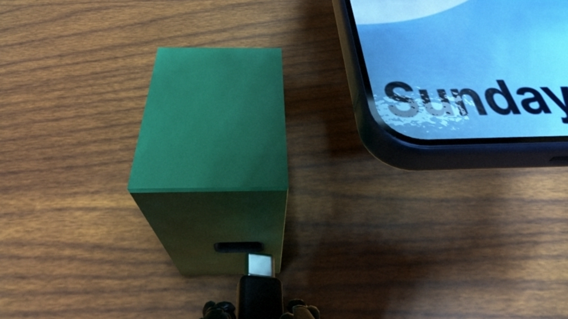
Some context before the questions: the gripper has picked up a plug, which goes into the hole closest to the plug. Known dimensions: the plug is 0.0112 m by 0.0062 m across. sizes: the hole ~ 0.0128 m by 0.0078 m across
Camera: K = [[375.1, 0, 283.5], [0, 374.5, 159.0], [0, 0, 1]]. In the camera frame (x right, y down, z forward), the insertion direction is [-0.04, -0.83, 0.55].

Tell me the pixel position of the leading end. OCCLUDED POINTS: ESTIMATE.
(259, 253)
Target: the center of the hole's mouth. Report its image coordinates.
(239, 247)
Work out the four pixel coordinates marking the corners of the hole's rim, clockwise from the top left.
(214, 242), (261, 241), (262, 251), (217, 252)
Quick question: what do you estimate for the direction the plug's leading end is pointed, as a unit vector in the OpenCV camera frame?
[-0.05, -0.72, 0.69]
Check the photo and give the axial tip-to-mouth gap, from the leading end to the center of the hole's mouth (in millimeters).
2.5 mm
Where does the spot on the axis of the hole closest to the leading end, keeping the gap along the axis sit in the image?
(238, 256)
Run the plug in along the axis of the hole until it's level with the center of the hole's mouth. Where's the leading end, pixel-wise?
(259, 244)
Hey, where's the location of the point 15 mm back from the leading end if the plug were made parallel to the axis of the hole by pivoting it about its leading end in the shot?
(259, 311)
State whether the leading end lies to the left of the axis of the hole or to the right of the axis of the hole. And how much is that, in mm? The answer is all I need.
right, 5.7 mm
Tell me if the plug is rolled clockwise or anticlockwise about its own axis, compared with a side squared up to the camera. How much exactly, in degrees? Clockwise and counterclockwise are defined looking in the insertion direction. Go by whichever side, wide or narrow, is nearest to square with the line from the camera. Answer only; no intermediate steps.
clockwise, 14°
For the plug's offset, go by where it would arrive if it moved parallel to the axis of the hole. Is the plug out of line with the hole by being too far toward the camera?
Yes
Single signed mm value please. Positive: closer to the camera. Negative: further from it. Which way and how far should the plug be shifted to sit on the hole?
-1.7
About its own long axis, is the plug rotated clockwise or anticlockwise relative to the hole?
clockwise
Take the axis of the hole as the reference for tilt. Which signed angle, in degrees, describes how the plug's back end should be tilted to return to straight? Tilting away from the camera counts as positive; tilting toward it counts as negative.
+10°
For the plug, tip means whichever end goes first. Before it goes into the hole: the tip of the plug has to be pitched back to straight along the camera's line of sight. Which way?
Toward the lens
